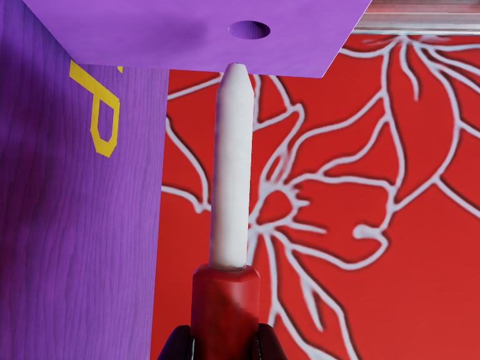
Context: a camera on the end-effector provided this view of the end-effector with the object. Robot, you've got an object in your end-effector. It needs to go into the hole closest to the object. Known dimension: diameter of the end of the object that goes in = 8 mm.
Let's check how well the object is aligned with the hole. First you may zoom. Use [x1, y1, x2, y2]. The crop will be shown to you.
[90, 0, 340, 250]
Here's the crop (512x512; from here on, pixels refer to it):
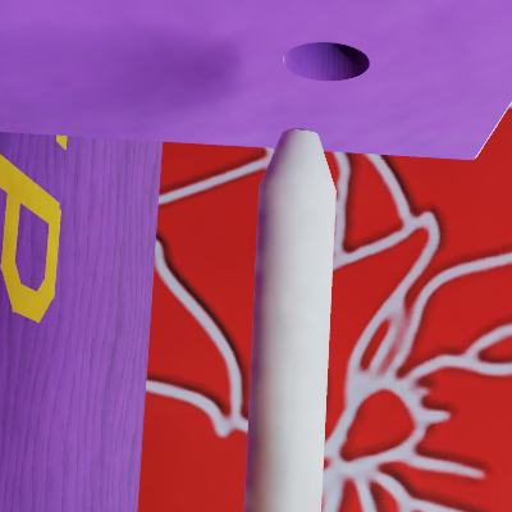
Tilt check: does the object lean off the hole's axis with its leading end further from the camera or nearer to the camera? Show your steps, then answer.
If it were straight, the object would be seen about 69° from end-on
It's seen about 76° from end-on
Its tail end leans 76 - 69 = 7° further from the camera, so its leading end points nearer to the camera
Answer: Nearer
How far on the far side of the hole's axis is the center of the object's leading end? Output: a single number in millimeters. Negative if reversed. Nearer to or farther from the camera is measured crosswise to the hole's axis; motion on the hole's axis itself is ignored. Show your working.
Leading end at (300, 131), hole at (326, 62)
Gap along the axis ≈ 9.5 mm
Pushed straight in, it lands at (304, 44)
Its miss has a component of 17.2 px nearer to the camera
Scale that way ≈ 4.24 px/mm
Offset = 17.2 / 4.24 = 4.1 mm
Answer: -4.1
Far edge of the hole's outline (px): (324, 80)
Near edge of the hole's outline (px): (327, 42)
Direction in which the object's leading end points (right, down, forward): [0.05, -1.00, -0.01]
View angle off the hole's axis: 65°
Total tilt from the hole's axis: 7°
